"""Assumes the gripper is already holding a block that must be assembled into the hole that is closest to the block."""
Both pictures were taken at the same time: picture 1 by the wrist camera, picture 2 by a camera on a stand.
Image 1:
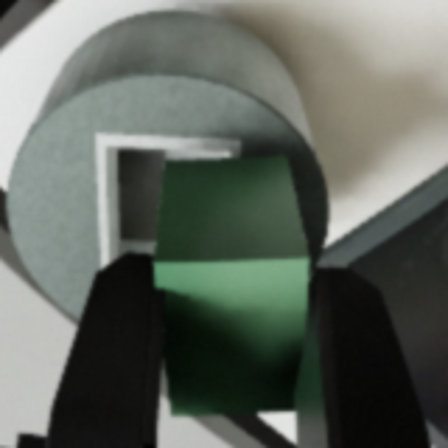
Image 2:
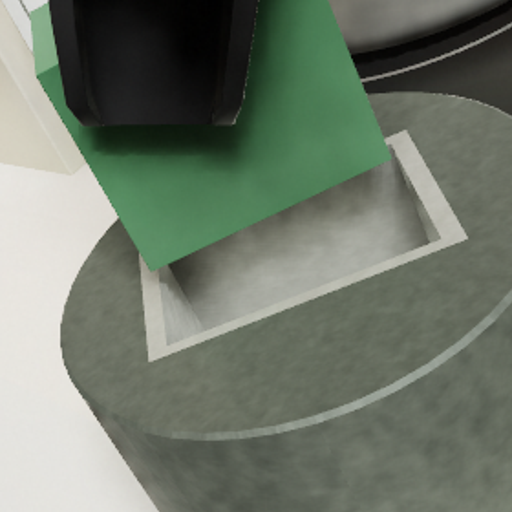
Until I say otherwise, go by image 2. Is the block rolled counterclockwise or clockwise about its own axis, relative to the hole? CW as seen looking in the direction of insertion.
counterclockwise
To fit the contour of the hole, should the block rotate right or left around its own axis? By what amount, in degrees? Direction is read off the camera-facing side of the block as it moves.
left, 4°
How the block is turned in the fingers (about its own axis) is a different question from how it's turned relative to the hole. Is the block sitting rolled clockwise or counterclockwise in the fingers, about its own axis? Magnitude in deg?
counterclockwise, 7°
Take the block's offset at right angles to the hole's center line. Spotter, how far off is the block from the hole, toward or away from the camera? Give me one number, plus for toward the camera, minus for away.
-13.9 mm
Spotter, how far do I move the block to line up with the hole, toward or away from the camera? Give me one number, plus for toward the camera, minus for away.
+13.9 mm
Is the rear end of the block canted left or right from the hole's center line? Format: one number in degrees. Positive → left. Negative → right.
0
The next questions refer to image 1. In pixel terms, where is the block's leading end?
(227, 233)
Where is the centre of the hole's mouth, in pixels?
(166, 226)
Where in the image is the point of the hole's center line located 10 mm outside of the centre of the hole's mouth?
(164, 252)
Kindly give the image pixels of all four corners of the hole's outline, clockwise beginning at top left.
(105, 146), (230, 151), (221, 295), (110, 290)
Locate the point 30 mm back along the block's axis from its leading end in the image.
(232, 322)
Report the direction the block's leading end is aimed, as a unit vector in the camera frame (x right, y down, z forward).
[-0.08, -0.34, 0.94]
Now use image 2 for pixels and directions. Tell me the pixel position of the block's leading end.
(250, 176)
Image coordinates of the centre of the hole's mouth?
(282, 241)
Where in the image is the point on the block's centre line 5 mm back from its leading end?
(237, 151)
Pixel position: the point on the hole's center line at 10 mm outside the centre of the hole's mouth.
(257, 189)
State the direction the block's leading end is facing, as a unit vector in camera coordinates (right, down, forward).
[0.47, 0.74, 0.49]
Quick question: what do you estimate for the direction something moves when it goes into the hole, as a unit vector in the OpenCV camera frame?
[0.47, 0.74, 0.48]
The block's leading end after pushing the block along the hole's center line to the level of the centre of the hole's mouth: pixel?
(260, 197)
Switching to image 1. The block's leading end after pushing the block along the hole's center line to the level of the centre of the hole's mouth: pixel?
(227, 223)
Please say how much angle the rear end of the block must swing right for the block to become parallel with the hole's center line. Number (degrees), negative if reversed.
0
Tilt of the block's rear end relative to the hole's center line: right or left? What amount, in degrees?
0°
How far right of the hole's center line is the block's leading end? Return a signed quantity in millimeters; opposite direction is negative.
13.8
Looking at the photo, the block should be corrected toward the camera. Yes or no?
No
